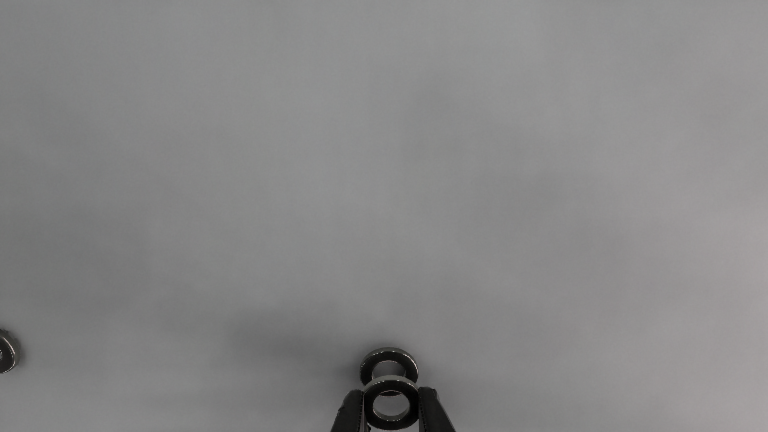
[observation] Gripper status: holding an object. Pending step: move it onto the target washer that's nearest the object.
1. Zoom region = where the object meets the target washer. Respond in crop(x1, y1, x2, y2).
crop(310, 292, 450, 432)
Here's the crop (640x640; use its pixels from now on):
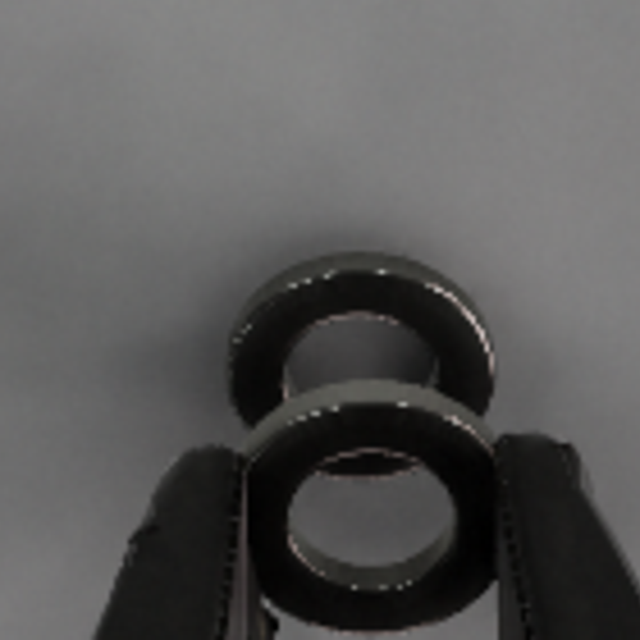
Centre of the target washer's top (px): (360, 381)
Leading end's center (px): (371, 499)
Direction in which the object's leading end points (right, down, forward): [0.00, -0.26, 0.97]
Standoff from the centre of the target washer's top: 7.8 mm
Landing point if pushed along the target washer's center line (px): (369, 403)
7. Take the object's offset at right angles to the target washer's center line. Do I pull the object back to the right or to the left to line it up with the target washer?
left
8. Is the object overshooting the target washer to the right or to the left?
right
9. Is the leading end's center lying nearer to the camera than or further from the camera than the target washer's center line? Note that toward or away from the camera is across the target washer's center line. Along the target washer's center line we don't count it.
Further
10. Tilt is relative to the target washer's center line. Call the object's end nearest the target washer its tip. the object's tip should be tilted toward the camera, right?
yes
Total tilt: 3 degrees
